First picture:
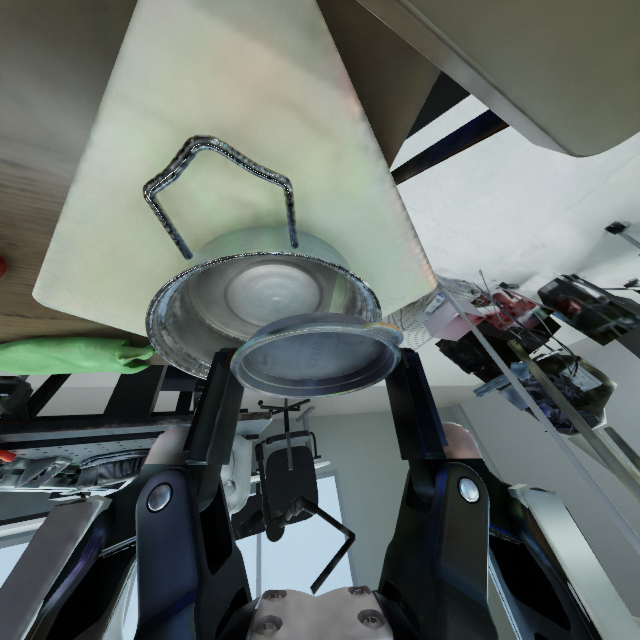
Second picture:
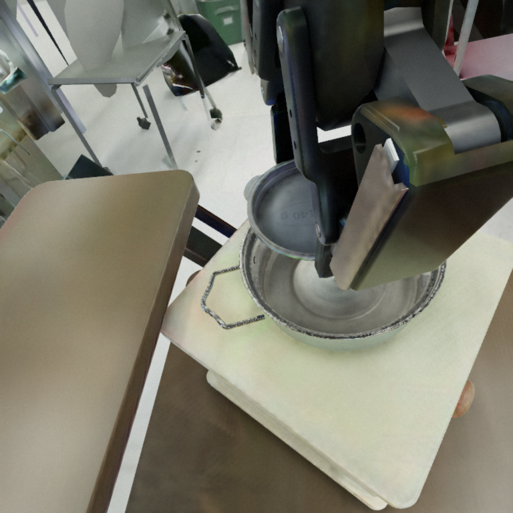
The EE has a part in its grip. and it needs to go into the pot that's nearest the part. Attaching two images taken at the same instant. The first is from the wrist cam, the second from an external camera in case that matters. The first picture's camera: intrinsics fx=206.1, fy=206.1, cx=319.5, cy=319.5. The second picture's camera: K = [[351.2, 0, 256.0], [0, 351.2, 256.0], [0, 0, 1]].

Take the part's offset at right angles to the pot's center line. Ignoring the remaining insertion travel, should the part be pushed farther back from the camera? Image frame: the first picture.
Yes.

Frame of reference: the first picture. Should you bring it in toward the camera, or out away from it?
Out away from it

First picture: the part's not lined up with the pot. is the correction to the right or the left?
to the left

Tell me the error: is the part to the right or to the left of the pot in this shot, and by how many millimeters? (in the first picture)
To the right, 16.5 millimeters

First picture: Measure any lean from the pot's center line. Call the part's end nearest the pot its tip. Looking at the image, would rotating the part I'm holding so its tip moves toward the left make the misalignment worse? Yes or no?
No

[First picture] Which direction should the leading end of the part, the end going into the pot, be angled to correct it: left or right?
left

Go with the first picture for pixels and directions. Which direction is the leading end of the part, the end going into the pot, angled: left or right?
right

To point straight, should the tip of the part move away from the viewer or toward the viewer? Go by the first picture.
away

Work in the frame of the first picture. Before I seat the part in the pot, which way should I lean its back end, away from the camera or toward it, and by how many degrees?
Toward the camera, by 2 degrees.

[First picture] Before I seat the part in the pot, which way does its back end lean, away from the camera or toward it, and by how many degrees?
Away from the camera, by 2 degrees.
